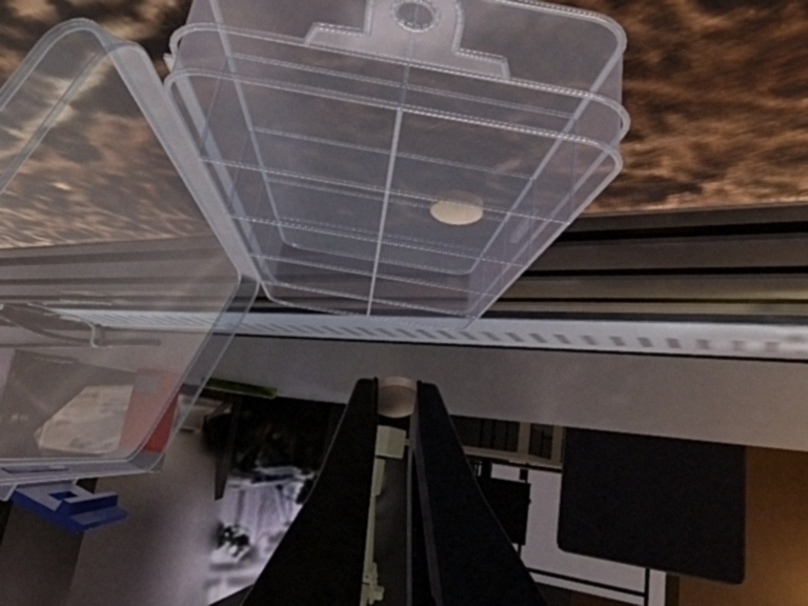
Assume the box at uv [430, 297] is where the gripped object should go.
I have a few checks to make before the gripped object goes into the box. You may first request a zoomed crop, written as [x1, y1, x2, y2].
[250, 170, 560, 480]
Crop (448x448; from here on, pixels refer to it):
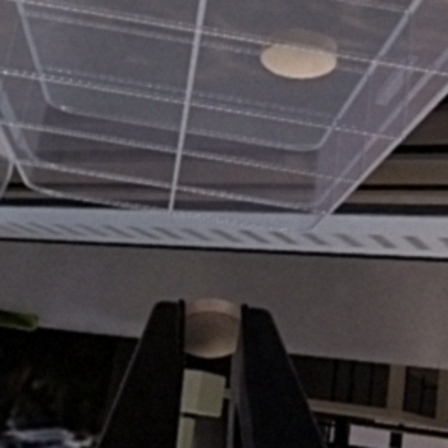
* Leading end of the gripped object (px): [210, 316]
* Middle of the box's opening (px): [261, 184]
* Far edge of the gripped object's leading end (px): [210, 339]
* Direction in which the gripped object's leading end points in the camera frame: [0.00, -0.69, 0.72]
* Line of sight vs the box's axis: 75 deg
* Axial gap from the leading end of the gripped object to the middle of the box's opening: 2.59 cm
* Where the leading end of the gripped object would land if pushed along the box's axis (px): [232, 164]
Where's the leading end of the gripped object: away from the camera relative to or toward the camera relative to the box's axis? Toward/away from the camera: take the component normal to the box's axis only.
Toward
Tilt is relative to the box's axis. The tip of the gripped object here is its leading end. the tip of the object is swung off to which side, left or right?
left
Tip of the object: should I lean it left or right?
Right.
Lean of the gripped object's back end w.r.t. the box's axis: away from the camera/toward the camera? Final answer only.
Toward
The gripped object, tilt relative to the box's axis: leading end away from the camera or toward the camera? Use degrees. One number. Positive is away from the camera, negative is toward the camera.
+33
